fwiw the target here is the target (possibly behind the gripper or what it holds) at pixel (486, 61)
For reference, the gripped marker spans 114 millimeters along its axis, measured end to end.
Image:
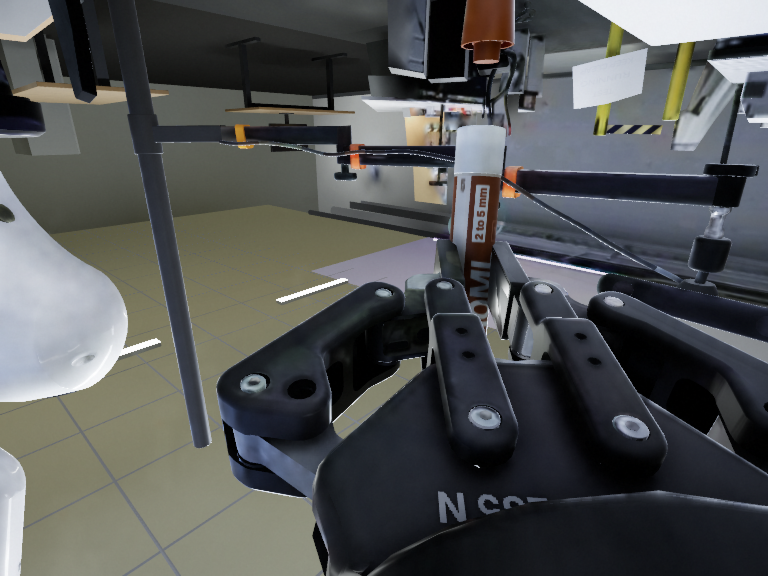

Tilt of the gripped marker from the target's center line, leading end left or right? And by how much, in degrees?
Right, 1°

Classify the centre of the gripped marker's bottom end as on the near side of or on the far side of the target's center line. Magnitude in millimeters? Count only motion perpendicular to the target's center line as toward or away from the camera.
Unclear from this view: somewhere between 7 mm to the near side and 3 mm to the far side. I'd look again from closer, or from another side.

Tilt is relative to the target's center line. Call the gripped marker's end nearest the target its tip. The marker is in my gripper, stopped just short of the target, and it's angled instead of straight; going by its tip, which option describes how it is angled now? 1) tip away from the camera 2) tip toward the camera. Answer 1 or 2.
1

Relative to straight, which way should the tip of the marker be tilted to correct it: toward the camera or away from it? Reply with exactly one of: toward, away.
toward
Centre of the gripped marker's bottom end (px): [481, 129]
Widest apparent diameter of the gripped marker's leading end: 49 px
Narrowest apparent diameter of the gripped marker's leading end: 9 px
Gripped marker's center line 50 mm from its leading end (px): [470, 262]
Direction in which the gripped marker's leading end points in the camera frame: [0.05, -0.98, -0.18]
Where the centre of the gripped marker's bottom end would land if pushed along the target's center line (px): [486, 60]
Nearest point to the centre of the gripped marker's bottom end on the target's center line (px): [481, 129]
